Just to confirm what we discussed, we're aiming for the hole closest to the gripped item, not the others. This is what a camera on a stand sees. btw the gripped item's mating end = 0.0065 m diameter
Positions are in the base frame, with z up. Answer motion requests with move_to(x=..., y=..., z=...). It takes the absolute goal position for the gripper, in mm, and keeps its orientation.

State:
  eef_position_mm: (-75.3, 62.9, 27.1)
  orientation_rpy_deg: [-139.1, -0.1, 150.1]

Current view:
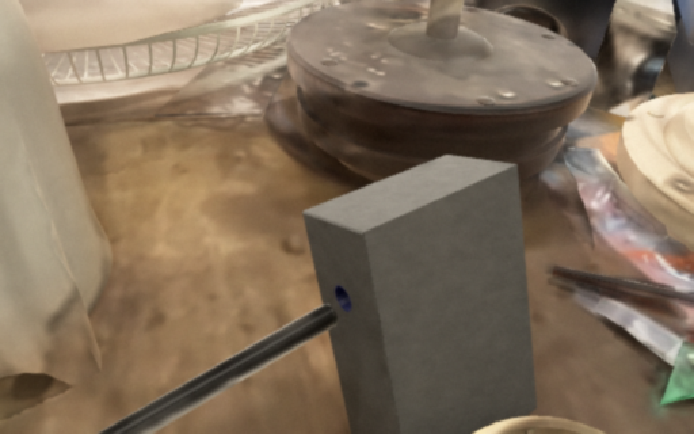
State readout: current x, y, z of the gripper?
(-75.3, 62.9, 27.1)
